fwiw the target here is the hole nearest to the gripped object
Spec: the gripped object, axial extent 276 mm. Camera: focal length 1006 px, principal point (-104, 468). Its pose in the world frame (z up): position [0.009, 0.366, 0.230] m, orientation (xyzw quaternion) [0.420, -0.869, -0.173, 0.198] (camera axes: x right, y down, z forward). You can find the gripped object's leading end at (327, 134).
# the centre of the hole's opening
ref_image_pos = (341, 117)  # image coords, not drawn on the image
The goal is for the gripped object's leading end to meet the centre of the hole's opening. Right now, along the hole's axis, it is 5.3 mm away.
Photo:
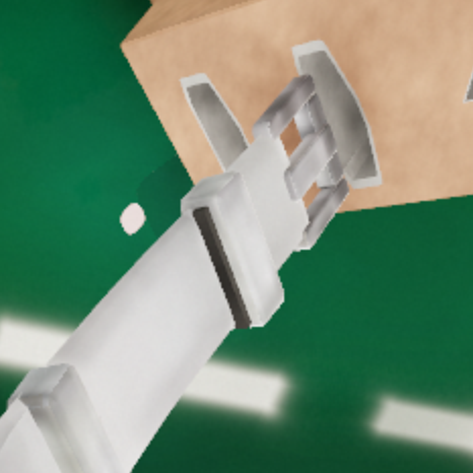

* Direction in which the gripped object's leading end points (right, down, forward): [0.59, -0.60, 0.54]
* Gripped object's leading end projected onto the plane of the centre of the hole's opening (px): (341, 113)
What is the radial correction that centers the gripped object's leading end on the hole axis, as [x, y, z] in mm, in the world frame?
[-0.8, 0.1, -0.2]
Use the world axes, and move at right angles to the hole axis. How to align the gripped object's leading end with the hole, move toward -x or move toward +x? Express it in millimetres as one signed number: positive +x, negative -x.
-0.8
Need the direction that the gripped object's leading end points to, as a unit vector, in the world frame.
[-0.20, -0.75, -0.63]
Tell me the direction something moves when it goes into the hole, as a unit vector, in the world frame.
[0.00, -0.85, -0.53]
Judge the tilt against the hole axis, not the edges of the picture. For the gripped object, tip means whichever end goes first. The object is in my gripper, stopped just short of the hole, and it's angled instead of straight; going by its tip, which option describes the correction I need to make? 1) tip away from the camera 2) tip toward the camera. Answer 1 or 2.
2
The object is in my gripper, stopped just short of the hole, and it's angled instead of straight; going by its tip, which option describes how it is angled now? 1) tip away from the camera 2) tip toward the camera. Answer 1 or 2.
1
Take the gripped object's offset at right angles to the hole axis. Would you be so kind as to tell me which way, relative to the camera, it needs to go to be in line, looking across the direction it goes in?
Away from the camera
